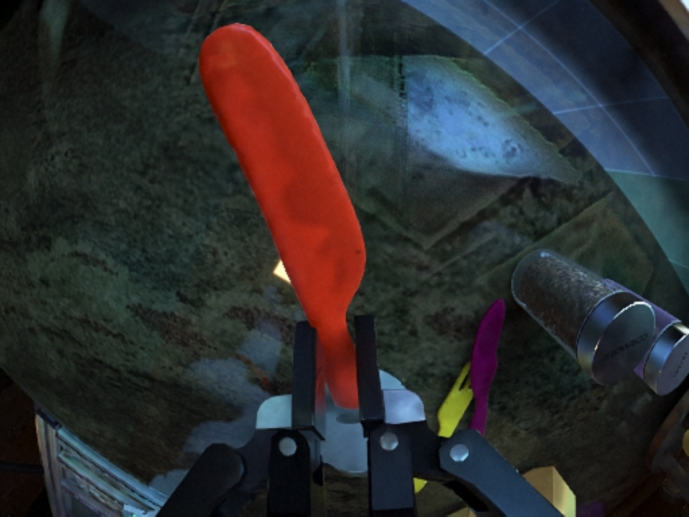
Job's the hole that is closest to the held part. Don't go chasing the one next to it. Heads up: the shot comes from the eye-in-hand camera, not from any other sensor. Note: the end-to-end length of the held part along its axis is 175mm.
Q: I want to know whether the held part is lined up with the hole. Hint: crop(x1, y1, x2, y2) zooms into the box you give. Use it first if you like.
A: crop(280, 320, 420, 460)
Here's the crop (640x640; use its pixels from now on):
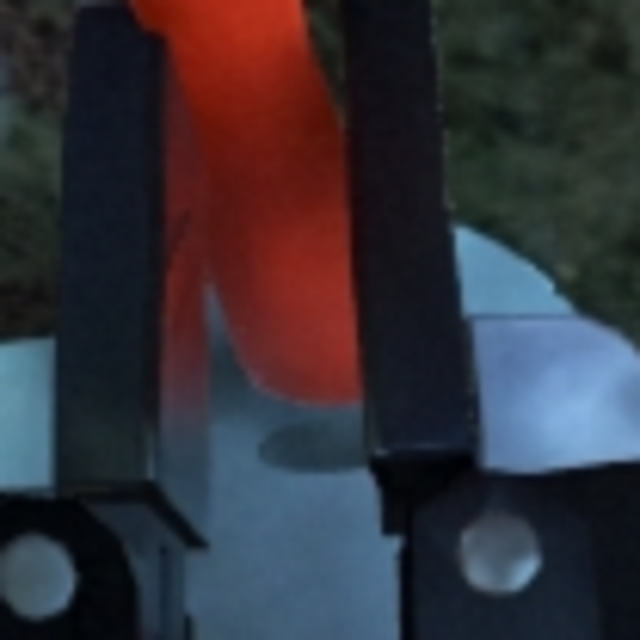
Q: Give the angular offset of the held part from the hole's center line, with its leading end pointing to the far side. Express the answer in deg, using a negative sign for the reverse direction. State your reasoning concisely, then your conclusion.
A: If it were straight, the held part would be seen about 17° from end-on
It's seen about 20° from end-on
Its tail end leans 20 - 17 = 3° to the far side, so its leading end points to the near side
Answer: -3
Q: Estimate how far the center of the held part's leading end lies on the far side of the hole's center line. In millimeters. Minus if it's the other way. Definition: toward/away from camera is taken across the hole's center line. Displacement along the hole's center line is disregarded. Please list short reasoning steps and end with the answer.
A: Leading end at [343, 397], hole at [355, 441]
Gap along the axis ≈ 4.2 mm
Pushed straight in, it lands at [347, 406]
Its miss has a component of 34.7 px to the far side
Scale that way ≈ 7.68 px/mm
Offset = 34.7 / 7.68 = 4.5 mm
Answer: 4.5
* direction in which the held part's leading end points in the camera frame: [0.13, 0.70, 0.71]
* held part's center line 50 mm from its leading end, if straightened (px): [284, 246]
